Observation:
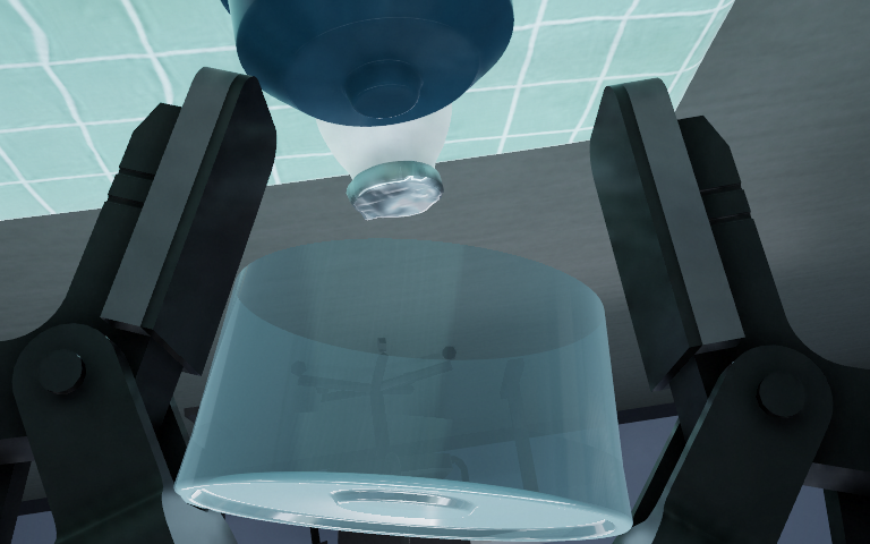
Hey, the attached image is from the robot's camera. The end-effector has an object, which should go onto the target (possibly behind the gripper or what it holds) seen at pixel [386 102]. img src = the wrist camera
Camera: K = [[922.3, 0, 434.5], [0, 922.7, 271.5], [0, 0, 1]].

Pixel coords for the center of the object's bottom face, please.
[419, 309]
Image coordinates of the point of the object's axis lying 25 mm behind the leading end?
[403, 505]
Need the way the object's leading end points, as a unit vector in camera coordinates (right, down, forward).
[0.07, -0.93, 0.36]
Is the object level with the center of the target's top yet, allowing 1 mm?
no
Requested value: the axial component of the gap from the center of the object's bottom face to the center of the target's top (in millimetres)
35 mm
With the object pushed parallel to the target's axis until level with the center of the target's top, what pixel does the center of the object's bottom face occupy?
[384, 79]
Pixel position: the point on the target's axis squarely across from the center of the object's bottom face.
[419, 324]
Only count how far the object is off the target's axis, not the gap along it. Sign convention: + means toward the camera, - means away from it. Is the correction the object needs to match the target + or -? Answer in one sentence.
The correction is -.
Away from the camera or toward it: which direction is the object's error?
Toward the camera.
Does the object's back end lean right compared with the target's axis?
no
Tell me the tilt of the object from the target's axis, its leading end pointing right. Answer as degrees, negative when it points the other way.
12
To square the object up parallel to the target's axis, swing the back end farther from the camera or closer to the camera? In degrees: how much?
farther, 1°
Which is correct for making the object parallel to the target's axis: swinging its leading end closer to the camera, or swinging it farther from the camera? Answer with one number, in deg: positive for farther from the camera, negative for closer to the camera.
-1
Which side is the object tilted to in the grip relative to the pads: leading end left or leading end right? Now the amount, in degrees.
right, 2°
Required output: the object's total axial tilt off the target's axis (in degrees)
12°
